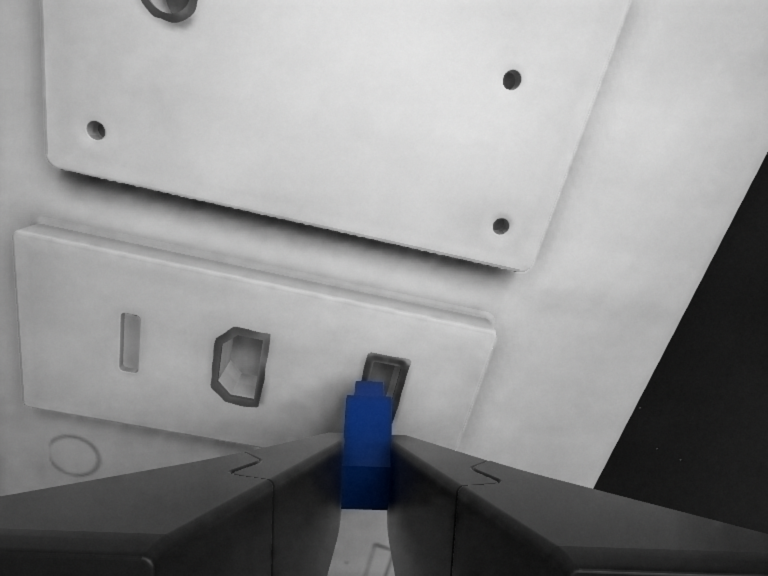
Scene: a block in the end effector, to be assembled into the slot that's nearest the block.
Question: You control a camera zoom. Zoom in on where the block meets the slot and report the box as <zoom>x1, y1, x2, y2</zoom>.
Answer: <zoom>250, 290, 500, 540</zoom>
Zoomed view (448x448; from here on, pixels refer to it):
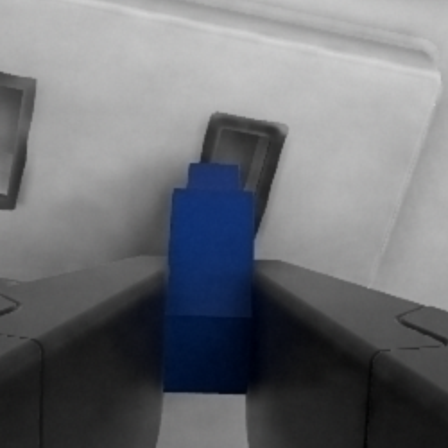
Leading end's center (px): (212, 224)
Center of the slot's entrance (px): (231, 188)
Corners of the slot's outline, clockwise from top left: (221, 127), (272, 137), (241, 245), (193, 236)
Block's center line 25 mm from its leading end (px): (207, 348)
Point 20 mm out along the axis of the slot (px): (232, 281)
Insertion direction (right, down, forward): [-0.01, -0.36, 0.93]
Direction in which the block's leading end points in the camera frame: [-0.01, -0.26, 0.97]
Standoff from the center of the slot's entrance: 8 mm
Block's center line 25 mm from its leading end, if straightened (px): (207, 368)
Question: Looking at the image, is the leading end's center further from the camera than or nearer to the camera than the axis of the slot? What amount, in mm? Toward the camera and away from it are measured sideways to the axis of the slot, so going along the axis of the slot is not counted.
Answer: 0 mm
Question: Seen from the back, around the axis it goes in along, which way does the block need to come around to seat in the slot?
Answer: Clockwise
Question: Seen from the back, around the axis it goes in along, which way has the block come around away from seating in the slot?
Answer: Counterclockwise
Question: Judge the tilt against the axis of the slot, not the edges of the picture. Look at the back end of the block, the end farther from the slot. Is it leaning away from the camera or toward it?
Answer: Toward it
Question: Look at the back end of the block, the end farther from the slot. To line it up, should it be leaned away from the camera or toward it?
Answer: Away
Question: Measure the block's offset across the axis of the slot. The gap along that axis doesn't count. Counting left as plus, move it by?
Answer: -3 mm
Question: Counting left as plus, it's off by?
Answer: 3 mm
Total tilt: 6 degrees
